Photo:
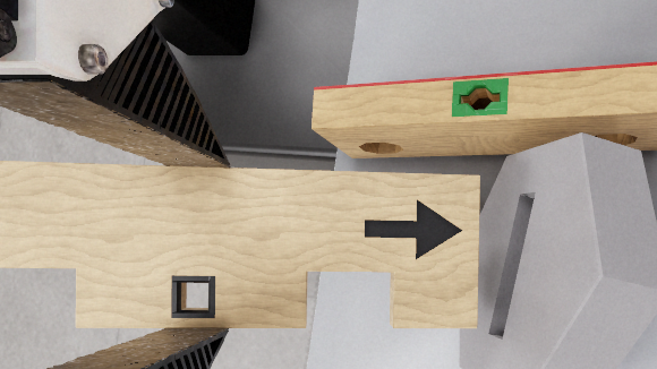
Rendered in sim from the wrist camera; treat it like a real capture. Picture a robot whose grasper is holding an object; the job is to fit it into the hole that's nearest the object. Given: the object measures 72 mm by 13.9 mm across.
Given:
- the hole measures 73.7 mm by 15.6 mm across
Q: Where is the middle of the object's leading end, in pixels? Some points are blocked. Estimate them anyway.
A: (474, 252)
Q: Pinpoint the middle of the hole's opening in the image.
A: (511, 264)
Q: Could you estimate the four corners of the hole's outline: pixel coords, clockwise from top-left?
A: (520, 194), (535, 191), (502, 339), (488, 333)
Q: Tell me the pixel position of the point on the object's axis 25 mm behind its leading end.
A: (423, 251)
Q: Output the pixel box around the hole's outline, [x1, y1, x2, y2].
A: [488, 191, 535, 339]
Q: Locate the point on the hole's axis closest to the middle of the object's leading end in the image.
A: (470, 255)
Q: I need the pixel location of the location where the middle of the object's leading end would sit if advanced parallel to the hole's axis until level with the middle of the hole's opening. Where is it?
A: (516, 262)
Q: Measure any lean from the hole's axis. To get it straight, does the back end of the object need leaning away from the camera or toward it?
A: Toward the camera
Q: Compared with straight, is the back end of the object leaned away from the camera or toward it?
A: Away from the camera
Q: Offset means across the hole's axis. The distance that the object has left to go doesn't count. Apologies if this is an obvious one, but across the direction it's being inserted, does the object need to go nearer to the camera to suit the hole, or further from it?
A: further
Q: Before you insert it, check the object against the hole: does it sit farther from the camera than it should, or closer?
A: Closer
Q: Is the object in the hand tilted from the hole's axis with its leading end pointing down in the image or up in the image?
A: Up
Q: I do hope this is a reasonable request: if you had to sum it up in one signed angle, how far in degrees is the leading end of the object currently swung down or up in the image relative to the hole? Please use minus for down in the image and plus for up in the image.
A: +12°
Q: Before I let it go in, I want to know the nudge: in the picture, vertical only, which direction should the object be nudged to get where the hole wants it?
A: Down
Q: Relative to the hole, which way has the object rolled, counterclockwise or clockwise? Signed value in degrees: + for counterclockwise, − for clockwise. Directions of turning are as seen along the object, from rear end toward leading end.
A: +1
